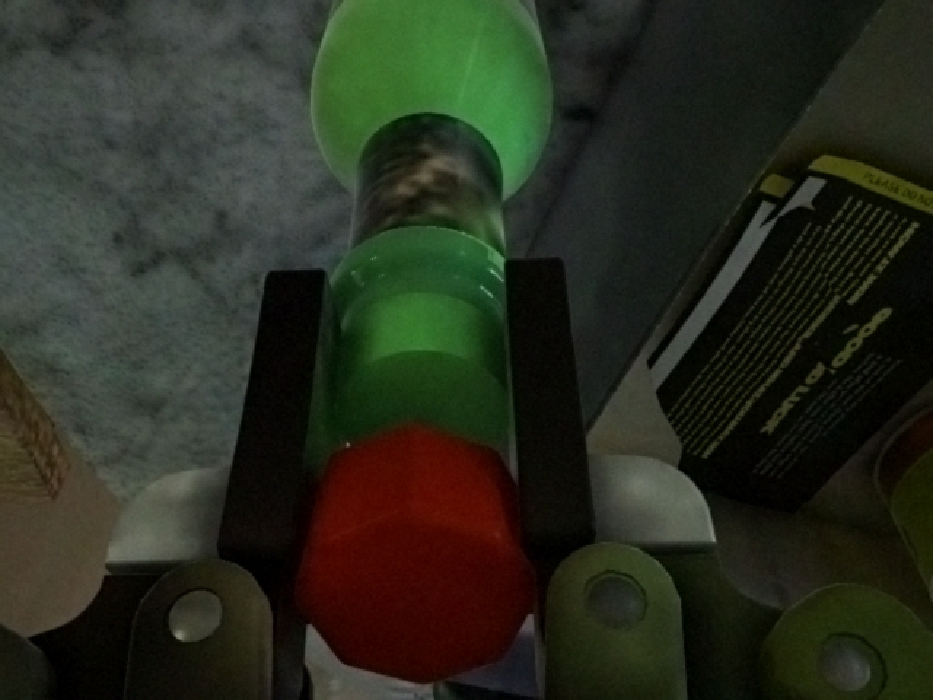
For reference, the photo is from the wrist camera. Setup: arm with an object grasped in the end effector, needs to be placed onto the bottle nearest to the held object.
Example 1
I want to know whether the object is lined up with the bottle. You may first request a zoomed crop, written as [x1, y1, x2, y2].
[160, 220, 640, 700]
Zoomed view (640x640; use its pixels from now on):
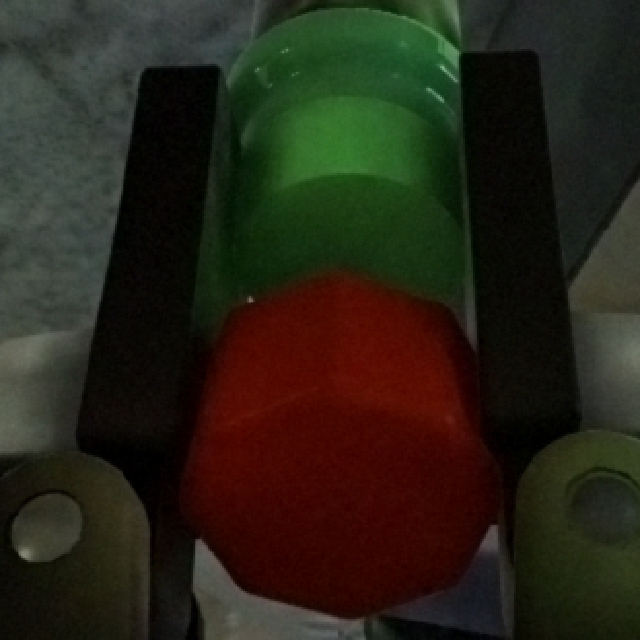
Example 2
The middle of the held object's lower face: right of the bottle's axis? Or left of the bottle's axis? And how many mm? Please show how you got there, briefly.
Leading end at (346, 395), bottle at (351, 262)
Gap along the axis ≈ 15.5 mm
Pushed straight on, it lands at (350, 264)
Its miss has a component of 0.7 px left
Scale that way ≈ 10.76 px/mm
Offset = 0.7 / 10.76 = 0.1 mm
=> 0.1 mm left
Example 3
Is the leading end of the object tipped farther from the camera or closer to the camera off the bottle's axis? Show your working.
If it were straight, the object would be seen about 51° from end-on
It's seen about 40° from end-on
Its rear end leans 51 - 40 = 11° closer to the camera, so its leading end points farther from the camera
=> farther
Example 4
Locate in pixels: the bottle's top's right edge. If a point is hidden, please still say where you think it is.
(469, 265)
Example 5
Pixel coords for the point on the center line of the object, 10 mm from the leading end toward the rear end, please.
(341, 481)
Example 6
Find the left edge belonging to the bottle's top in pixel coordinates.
(232, 259)
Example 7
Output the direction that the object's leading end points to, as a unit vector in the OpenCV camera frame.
[-0.01, -0.48, 0.88]
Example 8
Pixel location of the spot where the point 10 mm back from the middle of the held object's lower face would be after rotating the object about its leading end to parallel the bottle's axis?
(343, 498)
